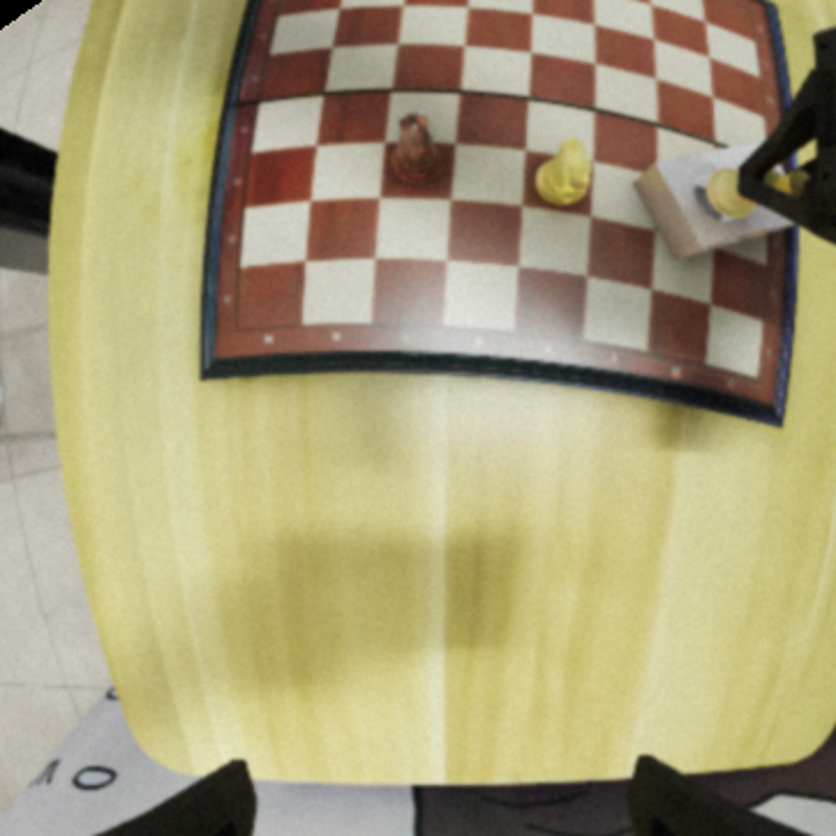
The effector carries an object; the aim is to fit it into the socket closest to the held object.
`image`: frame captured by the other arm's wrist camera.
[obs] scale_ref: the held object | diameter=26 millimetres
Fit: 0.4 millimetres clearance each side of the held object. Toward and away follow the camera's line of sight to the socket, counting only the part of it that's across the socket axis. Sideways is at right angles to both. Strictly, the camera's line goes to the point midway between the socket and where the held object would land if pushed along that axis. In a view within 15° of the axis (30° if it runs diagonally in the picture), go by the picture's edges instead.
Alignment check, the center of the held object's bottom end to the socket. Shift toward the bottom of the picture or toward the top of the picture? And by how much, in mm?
Up, 0.4 mm
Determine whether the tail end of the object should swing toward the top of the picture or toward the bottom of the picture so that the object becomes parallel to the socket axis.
Up
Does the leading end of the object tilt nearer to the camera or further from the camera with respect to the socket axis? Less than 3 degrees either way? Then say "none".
none
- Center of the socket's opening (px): [718, 196]
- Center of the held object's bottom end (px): [726, 193]
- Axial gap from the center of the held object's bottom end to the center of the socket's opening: 7.6 mm
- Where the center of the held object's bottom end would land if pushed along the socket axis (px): [718, 197]
